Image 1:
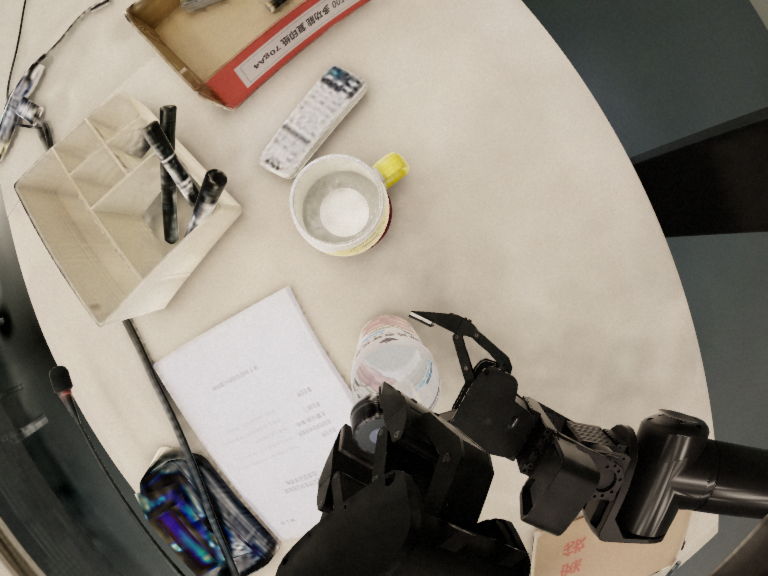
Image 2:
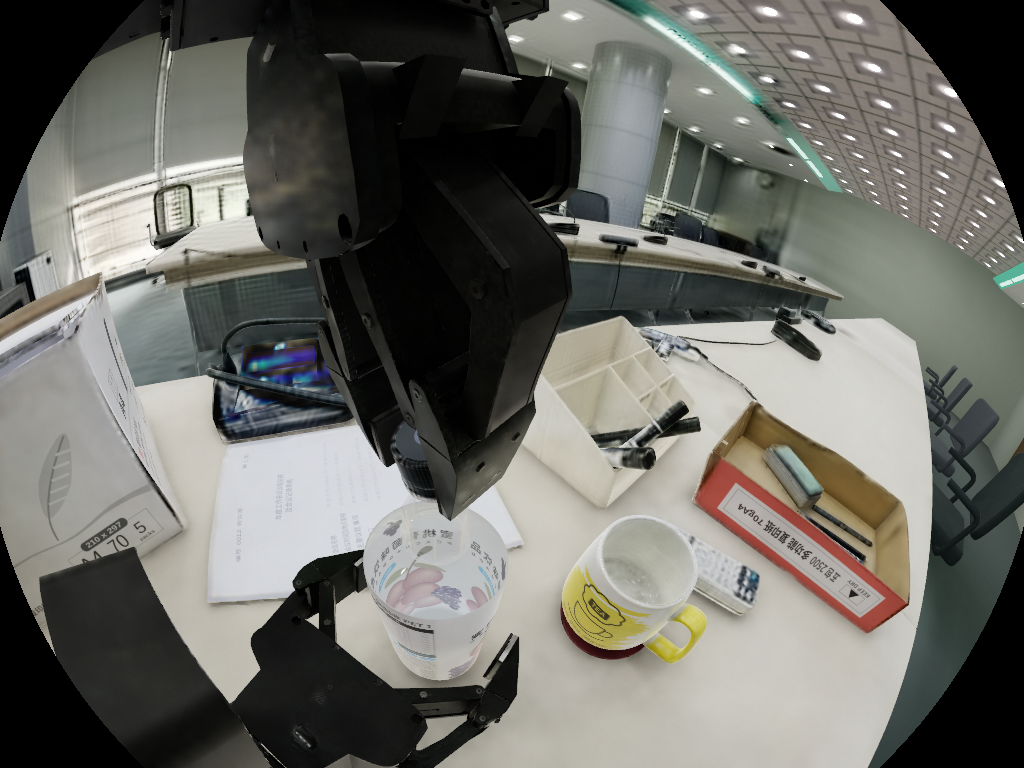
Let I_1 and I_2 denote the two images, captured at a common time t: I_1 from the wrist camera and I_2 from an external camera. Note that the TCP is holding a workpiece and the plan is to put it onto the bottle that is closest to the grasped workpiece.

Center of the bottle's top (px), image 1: (400, 409)
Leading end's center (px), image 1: (377, 414)
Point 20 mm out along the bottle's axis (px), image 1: (403, 422)
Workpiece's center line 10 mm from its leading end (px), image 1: (378, 424)
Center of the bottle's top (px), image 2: (435, 509)
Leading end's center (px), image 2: (442, 470)
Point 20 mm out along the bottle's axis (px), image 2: (436, 474)
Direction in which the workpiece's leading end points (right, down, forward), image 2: [0.10, 0.80, 0.59]
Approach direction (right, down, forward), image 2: [-0.15, 0.83, 0.54]
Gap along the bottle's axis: 6.3 mm
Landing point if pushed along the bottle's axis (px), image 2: (442, 481)
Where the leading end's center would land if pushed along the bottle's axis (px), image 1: (377, 409)
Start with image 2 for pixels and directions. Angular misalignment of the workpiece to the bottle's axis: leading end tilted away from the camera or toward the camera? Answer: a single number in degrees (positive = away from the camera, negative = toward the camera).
2
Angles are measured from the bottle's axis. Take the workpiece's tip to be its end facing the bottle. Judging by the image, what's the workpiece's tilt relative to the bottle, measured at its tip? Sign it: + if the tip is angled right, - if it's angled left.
15°
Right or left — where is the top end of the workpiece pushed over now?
It is pushed over to the left.
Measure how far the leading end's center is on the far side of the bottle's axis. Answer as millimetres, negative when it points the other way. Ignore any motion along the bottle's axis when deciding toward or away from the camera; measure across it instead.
14.2
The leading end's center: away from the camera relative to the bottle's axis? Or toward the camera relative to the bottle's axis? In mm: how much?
Away, 14.2 mm
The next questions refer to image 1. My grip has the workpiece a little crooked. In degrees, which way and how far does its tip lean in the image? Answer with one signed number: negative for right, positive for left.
3°
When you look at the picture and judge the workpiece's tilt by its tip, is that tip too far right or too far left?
The tip is too far left.
